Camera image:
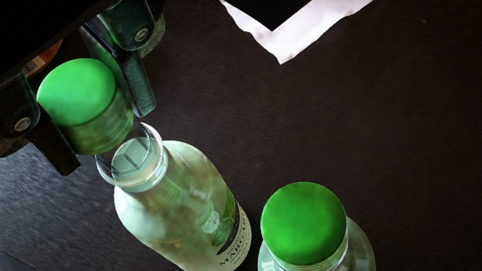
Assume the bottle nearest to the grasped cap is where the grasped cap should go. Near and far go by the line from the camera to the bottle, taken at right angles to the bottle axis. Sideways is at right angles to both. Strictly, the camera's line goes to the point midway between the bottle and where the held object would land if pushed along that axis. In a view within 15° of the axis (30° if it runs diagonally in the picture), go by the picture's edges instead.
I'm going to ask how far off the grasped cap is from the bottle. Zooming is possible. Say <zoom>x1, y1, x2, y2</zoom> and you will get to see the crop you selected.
<zoom>30, 80, 170, 220</zoom>
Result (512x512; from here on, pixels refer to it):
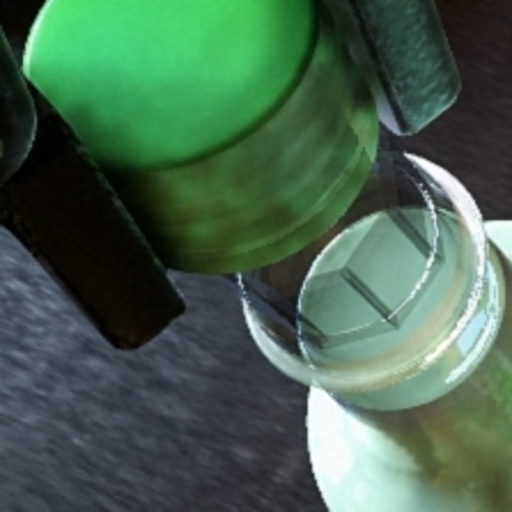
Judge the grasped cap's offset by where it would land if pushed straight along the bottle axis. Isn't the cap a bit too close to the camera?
No
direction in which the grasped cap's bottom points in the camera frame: [0.11, 0.50, 0.86]
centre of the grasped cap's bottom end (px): (239, 150)
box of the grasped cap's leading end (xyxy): [99, 31, 379, 277]
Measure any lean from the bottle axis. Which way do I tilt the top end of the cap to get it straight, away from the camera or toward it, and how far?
Toward the camera, 3 degrees
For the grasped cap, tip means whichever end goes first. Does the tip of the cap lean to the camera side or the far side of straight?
It leans to the camera side, by 3°.
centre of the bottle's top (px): (295, 198)
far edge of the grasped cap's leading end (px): (159, 69)
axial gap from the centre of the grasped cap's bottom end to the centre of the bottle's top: 9.0 mm
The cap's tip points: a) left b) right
a
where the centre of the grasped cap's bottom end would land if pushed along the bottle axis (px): (278, 189)
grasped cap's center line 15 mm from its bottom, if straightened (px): (167, 76)
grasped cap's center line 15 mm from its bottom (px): (180, 56)
